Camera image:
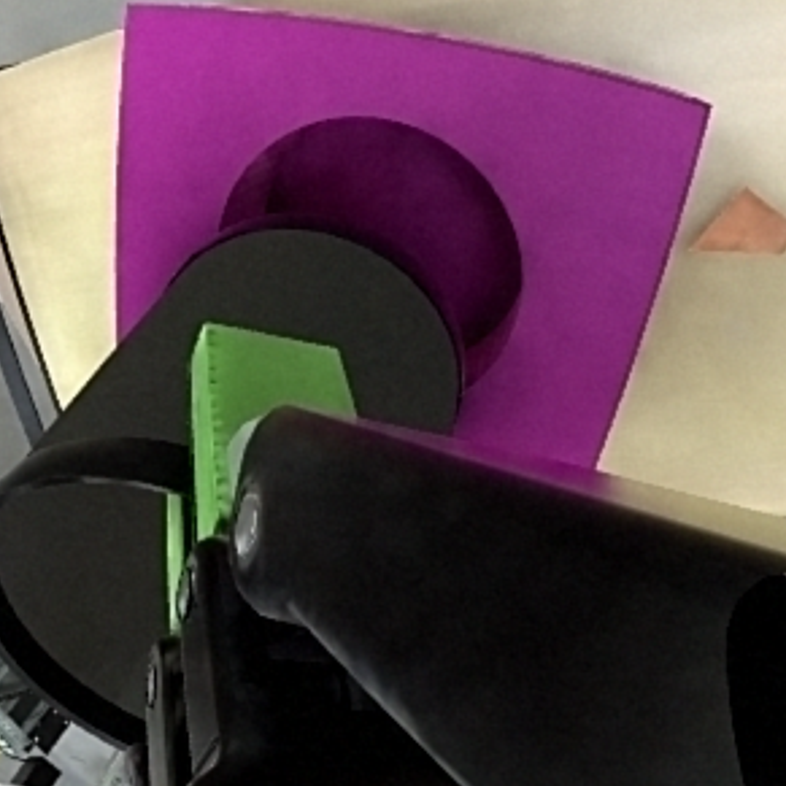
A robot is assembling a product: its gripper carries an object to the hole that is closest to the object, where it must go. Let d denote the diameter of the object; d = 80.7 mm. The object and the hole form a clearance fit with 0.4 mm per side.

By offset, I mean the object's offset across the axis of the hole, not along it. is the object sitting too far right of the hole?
no

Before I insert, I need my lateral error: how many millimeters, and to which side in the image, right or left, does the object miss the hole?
11.8 mm, left

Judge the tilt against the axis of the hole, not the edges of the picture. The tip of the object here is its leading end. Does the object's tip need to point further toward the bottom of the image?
Yes

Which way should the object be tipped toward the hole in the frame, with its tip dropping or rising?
dropping

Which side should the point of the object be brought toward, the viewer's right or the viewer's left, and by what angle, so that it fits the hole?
The viewer's right, 6°

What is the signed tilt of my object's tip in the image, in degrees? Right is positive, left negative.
-6°

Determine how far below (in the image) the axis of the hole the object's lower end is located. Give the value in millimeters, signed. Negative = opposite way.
20.3
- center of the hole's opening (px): (361, 275)
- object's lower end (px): (308, 360)
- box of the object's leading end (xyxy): [163, 210, 465, 482]
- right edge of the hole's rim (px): (522, 289)
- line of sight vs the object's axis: 32°
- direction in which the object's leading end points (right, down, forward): [0.13, -0.55, 0.83]
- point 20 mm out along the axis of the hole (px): (338, 303)
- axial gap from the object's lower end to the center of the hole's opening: 10.2 mm
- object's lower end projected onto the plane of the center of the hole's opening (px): (320, 344)
